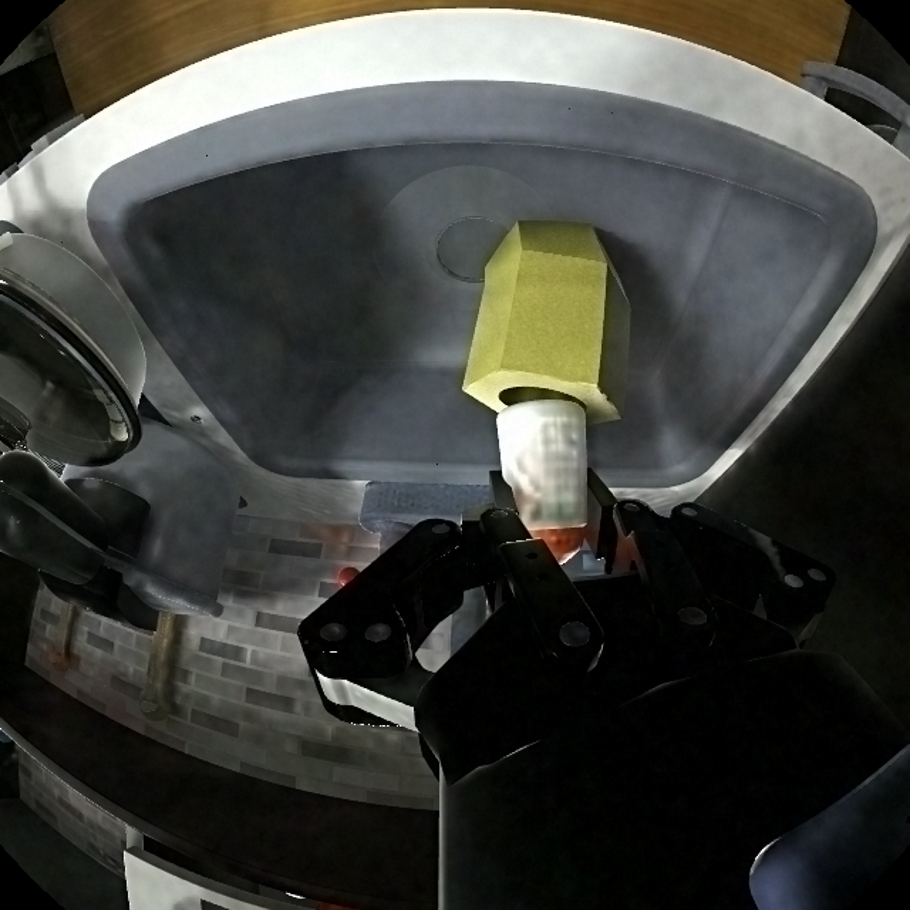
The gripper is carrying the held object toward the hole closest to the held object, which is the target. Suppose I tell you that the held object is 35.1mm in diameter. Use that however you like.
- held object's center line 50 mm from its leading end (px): (548, 538)
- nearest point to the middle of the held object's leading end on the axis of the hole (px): (541, 412)
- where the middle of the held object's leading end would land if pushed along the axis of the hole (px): (541, 401)
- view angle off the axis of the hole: 72 deg
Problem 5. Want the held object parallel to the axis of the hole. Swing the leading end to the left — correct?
no
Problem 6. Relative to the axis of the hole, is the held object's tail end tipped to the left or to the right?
right
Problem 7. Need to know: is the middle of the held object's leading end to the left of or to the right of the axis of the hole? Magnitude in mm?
left, 0.6 mm
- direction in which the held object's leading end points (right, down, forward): [-0.03, -0.98, 0.17]
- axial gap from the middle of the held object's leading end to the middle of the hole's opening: 3.8 mm
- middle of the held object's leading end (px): (540, 410)
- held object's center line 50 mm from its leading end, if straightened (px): (517, 536)
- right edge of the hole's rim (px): (587, 411)
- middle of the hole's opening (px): (542, 403)
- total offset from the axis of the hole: 2.5 mm
